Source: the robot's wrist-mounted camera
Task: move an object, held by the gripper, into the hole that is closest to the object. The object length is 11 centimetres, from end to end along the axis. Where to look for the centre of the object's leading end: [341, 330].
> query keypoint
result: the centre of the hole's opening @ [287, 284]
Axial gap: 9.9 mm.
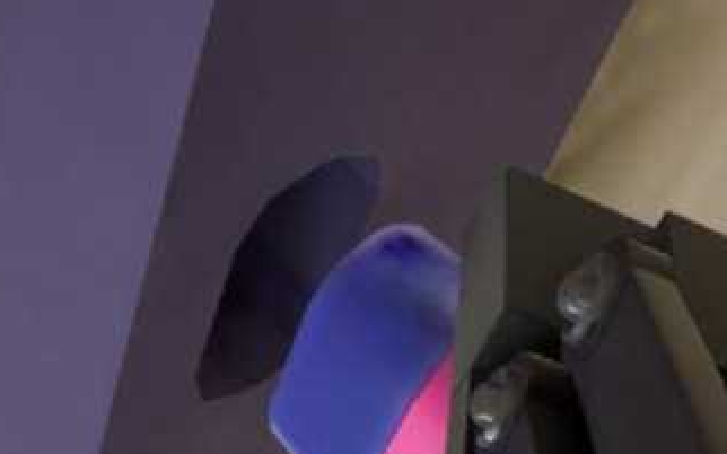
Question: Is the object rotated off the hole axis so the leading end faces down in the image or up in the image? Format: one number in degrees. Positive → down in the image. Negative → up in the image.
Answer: 0
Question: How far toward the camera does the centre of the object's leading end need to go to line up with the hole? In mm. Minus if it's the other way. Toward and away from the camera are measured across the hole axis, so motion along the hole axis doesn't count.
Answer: -7.8
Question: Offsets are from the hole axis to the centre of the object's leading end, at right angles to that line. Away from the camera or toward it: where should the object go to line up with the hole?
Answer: Away from it
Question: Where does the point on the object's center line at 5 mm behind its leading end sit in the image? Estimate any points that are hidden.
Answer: [383, 371]
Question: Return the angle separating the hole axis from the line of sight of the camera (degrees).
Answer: 65 degrees
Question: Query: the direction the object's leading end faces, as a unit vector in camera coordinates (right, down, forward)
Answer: [-0.68, -0.66, 0.32]
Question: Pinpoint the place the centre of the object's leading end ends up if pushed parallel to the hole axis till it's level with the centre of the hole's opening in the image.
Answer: [263, 253]
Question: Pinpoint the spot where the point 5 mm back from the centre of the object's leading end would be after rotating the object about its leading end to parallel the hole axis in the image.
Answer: [383, 371]
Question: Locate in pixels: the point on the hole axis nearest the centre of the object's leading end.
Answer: [361, 357]
